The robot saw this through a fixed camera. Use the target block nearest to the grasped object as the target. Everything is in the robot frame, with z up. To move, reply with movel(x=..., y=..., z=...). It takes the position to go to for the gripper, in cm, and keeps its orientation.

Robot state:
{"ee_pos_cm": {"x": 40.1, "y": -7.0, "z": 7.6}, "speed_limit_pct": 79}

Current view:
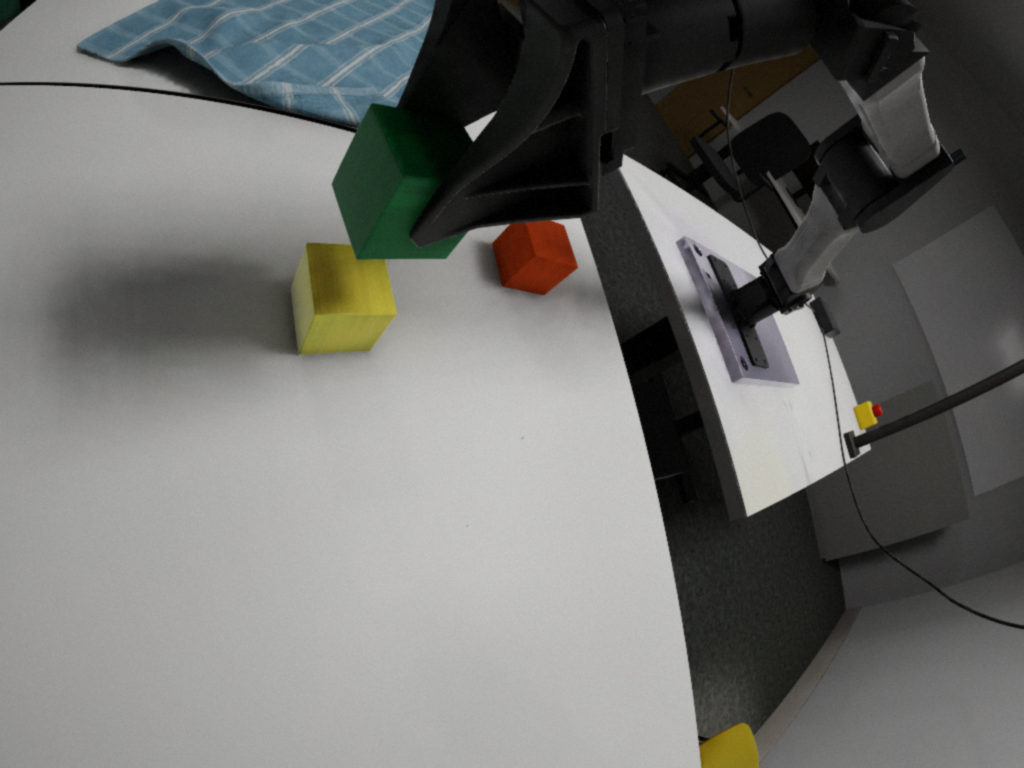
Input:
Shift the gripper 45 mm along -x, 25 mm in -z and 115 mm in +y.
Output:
movel(x=35.6, y=4.5, z=5.1)
